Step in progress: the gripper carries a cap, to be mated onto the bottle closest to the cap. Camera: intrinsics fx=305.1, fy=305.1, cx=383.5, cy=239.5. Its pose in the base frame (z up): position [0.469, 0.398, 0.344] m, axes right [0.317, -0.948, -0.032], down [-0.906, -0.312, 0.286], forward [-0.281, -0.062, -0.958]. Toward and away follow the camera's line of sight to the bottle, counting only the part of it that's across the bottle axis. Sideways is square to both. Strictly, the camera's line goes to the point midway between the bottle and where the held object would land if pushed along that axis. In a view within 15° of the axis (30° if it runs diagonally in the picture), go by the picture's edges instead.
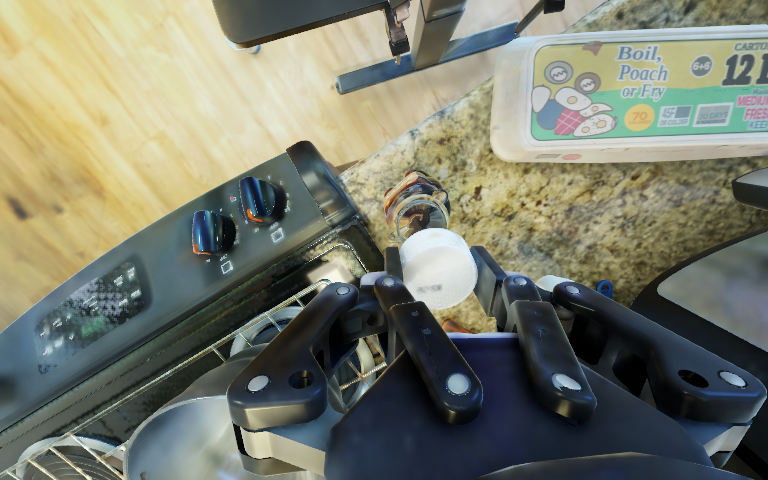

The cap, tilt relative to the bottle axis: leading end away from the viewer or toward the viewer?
toward

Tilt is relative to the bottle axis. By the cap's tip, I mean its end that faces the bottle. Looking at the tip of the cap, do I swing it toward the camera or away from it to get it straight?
Away

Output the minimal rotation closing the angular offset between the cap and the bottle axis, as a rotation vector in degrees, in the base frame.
[-6, 9, 0]

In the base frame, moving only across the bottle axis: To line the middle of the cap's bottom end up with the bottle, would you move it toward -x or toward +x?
+x

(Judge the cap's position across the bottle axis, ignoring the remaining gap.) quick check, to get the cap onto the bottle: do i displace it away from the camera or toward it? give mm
toward the camera, 9.8 mm

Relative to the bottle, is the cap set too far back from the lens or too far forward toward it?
Too far back from the lens, 9.8 mm.

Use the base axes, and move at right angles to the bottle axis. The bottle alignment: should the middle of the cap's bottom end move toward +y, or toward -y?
+y

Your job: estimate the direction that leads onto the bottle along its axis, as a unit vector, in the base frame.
[0.00, 0.00, -1.00]
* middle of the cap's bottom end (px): [433, 260]
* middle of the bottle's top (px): [422, 227]
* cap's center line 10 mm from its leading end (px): [436, 270]

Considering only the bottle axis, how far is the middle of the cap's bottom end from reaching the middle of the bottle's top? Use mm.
Can't tell exactly from this far: probably 19 to 41 mm. A closer look would settle it.
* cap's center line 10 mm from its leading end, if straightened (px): [435, 267]
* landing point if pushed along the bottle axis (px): [426, 240]
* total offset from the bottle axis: 9.8 mm
